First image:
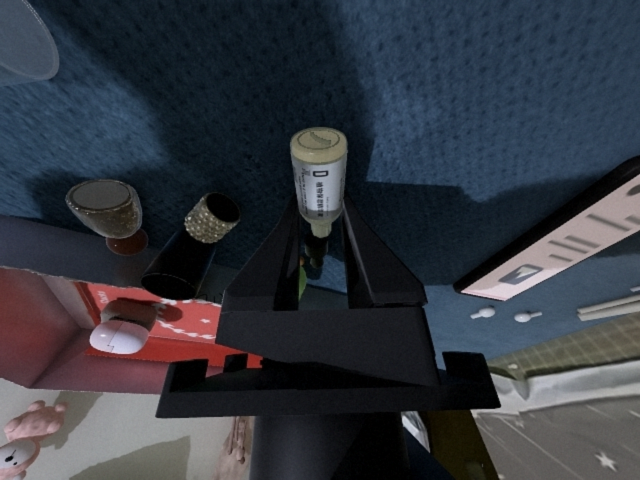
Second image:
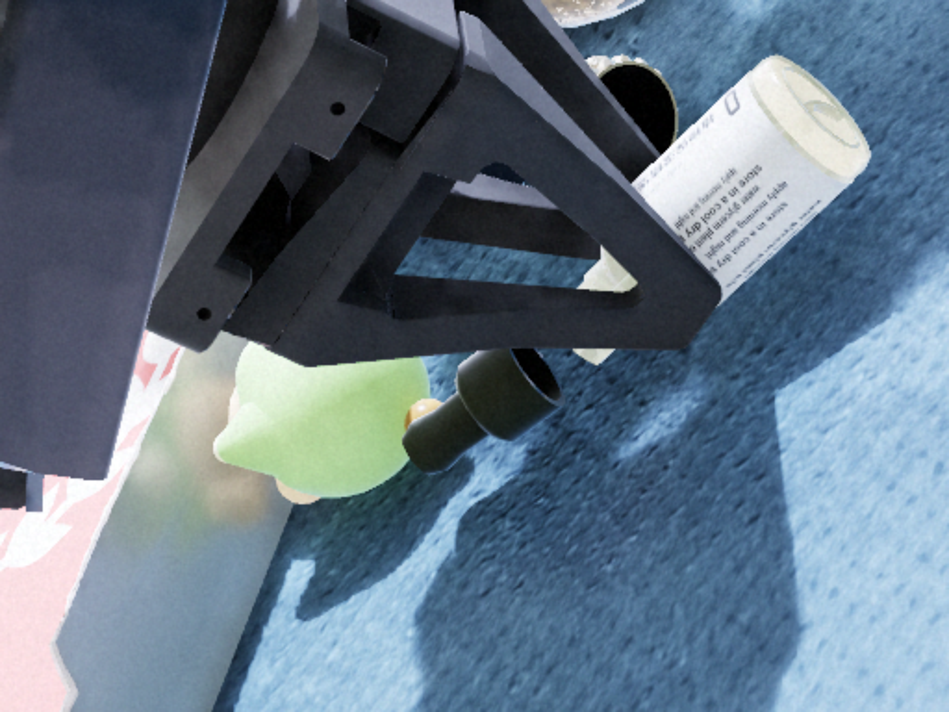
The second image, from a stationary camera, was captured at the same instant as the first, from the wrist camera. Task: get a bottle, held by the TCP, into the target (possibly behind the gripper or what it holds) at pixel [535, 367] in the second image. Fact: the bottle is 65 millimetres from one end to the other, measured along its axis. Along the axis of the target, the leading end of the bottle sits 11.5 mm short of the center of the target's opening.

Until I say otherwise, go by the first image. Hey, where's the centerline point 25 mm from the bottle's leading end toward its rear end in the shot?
[320, 203]
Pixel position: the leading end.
[321, 230]
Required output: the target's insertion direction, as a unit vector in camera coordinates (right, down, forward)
[0.03, 0.72, 0.69]
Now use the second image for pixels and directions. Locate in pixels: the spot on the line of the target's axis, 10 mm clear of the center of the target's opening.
[575, 337]
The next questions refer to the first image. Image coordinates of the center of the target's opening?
[315, 239]
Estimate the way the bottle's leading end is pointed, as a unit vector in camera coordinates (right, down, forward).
[0.03, 0.63, 0.78]
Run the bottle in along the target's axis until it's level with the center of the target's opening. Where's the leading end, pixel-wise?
[321, 241]
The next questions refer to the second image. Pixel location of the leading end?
[576, 337]
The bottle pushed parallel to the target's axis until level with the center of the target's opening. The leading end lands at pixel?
[529, 372]
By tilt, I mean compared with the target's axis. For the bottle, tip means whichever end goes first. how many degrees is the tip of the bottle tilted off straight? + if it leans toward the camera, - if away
-3.8°
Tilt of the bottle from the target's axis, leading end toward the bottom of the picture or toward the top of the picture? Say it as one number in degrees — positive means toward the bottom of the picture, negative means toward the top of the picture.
6.2
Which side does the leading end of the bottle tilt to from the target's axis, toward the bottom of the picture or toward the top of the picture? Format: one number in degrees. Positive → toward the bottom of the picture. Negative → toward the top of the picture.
6.2
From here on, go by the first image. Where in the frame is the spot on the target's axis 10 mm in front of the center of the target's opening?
[315, 230]
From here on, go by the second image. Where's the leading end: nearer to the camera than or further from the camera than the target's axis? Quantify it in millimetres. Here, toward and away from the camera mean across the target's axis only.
5.0 mm nearer
